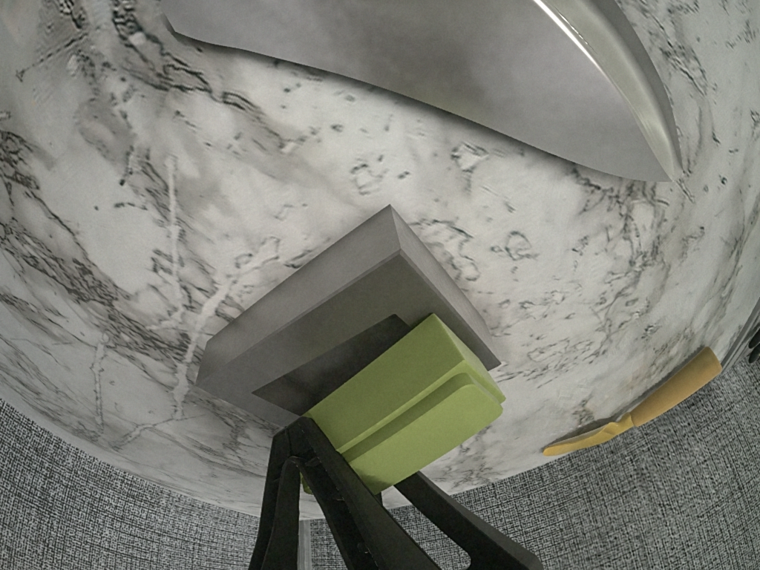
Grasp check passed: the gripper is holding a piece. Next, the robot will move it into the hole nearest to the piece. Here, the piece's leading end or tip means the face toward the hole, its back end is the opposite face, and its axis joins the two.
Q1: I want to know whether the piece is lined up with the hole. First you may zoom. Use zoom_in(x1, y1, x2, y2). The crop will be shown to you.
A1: zoom_in(160, 110, 620, 570)
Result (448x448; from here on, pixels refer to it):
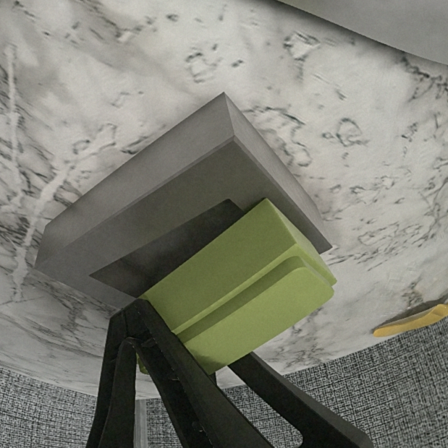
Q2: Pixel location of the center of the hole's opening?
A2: (180, 264)
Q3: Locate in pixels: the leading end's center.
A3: (215, 280)
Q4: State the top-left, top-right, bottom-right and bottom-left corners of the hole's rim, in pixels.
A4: (87, 275), (228, 197), (282, 245), (149, 304)
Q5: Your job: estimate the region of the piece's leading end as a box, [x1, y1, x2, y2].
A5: [116, 196, 310, 334]
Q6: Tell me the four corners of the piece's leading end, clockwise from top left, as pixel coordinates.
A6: (116, 312), (266, 196), (310, 241), (179, 334)
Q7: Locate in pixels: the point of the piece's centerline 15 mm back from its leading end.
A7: (229, 316)
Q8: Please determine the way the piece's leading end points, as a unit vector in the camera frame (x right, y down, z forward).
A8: [-0.28, -0.53, 0.80]
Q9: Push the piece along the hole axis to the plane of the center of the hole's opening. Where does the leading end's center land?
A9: (212, 260)
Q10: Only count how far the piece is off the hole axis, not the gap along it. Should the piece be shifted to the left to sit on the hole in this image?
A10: Yes
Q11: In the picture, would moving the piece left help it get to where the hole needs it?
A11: Yes
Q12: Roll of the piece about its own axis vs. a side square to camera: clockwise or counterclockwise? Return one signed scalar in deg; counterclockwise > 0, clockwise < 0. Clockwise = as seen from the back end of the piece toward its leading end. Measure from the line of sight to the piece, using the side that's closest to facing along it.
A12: 26
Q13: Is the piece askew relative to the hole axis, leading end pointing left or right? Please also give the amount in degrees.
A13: 11° left
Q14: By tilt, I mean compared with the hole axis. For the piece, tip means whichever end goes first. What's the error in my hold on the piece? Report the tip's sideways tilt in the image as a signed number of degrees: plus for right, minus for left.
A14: -11°
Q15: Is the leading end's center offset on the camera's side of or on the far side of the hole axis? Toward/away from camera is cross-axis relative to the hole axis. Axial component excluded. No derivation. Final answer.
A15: Camera's side
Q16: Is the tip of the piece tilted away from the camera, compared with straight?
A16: Yes
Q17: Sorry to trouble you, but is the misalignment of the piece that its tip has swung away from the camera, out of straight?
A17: Yes
